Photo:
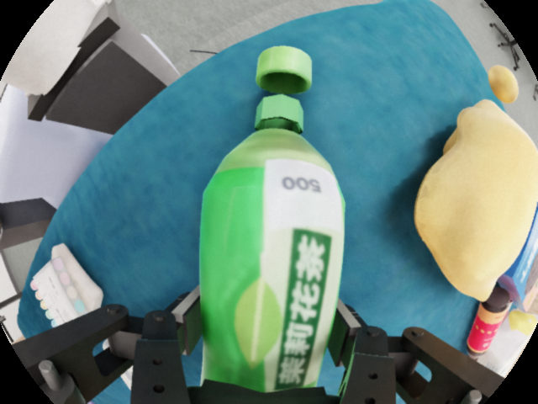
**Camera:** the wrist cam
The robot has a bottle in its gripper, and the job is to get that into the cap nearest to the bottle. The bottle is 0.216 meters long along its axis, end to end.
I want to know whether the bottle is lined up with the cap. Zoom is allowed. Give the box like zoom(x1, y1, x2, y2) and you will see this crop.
zoom(120, 30, 360, 270)
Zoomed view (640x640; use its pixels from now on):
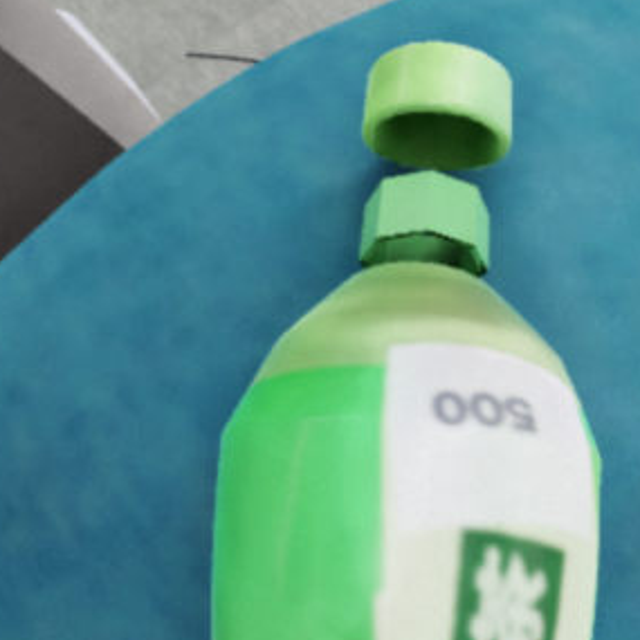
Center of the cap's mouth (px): (436, 142)
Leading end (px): (427, 208)
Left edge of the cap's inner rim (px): (369, 138)
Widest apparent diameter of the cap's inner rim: 132 px
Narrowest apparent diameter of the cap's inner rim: 58 px
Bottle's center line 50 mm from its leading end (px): (410, 441)
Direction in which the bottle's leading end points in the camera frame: [0.08, -0.98, 0.16]
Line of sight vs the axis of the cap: 62 degrees
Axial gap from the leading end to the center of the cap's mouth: 13 mm
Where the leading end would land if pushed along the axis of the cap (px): (432, 154)

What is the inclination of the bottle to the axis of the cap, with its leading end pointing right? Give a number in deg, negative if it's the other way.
-1

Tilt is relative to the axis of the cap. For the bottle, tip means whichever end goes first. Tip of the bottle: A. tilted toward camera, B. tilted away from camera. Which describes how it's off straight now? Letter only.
B

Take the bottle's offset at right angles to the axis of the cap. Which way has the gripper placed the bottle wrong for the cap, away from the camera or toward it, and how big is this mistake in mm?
Away from the camera, 6 mm.

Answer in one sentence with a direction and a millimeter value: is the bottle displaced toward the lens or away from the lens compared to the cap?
It is displaced 6 mm away from the lens.
